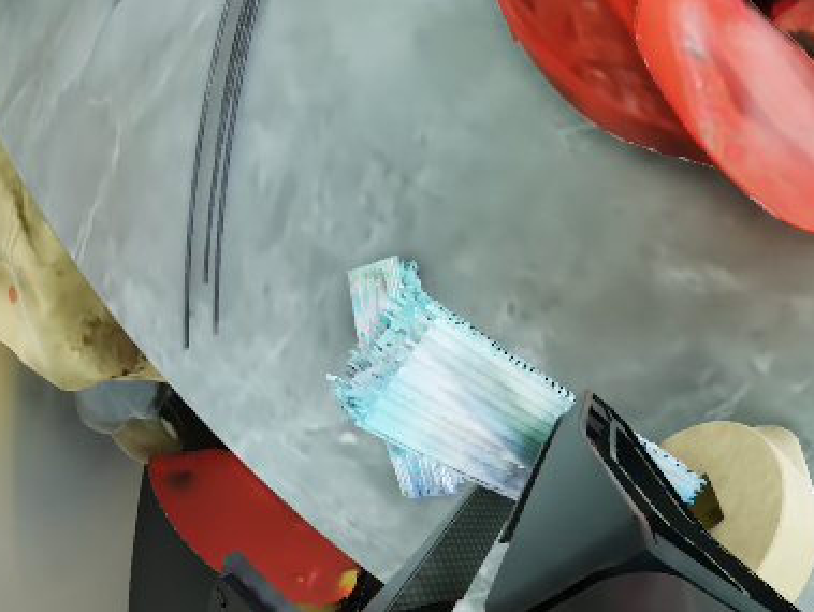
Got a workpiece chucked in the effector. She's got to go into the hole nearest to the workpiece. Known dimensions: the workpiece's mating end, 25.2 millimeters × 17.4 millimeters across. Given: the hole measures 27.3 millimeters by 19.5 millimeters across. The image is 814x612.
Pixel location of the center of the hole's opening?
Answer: (677, 521)
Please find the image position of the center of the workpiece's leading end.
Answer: (666, 504)
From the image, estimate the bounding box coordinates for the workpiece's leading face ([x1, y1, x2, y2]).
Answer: [629, 460, 702, 554]
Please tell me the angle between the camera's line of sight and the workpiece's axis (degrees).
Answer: 35.5
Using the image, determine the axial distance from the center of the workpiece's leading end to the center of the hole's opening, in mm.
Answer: 3.4
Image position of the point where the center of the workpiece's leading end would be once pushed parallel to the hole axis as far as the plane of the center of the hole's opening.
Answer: (673, 509)
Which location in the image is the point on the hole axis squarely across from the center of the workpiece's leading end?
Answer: (670, 516)
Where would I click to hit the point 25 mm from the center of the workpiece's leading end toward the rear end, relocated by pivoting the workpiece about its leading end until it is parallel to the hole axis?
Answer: (609, 462)
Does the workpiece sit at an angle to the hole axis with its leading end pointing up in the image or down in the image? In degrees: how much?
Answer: 6.3° up
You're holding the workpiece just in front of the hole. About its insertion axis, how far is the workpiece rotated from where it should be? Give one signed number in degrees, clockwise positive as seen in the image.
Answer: -21.2°
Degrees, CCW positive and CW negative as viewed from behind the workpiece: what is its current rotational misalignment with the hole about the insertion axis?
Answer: 21.2°
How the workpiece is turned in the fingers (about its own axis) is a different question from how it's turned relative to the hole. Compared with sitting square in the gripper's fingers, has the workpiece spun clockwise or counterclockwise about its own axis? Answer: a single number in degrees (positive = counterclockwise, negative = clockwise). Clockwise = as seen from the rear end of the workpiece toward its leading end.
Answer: +22.9
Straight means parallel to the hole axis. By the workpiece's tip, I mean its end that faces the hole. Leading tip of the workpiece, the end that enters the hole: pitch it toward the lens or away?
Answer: Toward the lens
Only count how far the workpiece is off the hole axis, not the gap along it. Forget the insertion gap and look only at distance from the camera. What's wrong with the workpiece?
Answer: Too far from the camera.
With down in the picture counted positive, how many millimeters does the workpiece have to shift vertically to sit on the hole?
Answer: 1.9 mm
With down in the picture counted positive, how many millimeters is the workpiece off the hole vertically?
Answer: -1.9 mm
